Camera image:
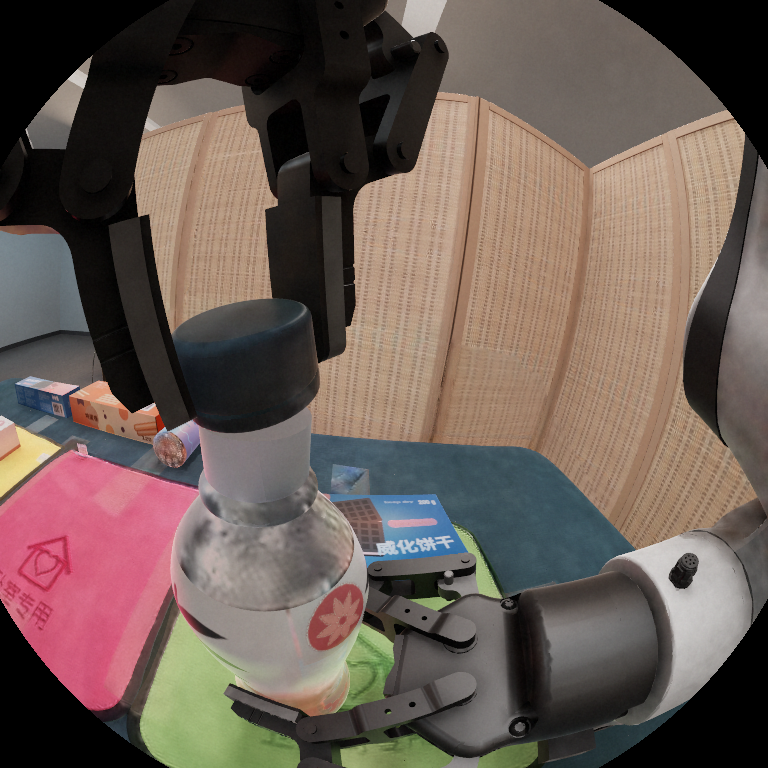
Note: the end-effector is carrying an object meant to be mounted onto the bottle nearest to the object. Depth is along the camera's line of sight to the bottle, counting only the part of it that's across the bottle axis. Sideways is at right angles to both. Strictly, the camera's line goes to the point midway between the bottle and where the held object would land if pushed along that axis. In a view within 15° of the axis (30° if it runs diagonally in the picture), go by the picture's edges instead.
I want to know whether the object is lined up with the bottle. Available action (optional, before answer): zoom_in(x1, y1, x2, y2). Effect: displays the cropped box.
zoom_in(180, 240, 410, 470)
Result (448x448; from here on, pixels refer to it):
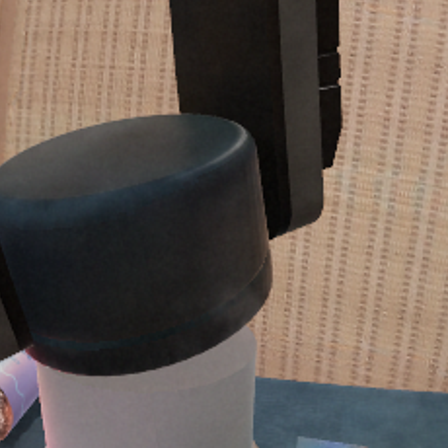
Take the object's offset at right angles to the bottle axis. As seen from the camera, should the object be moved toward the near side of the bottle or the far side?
near
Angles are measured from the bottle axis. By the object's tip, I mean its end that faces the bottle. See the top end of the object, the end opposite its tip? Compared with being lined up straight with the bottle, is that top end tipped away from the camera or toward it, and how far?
Toward the camera, 10 degrees.
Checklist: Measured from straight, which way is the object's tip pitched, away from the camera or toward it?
The tip is pitched 10° away from the camera.
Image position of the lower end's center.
(141, 293)
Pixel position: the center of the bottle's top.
(145, 336)
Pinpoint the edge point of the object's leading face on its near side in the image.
(147, 375)
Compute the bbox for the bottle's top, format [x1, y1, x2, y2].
[34, 296, 255, 392]
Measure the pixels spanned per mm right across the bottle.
8.2
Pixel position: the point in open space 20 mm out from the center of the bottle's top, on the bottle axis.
(151, 166)
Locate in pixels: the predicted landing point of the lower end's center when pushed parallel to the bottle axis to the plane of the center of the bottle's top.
(141, 331)
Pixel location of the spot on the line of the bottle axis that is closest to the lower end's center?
(145, 297)
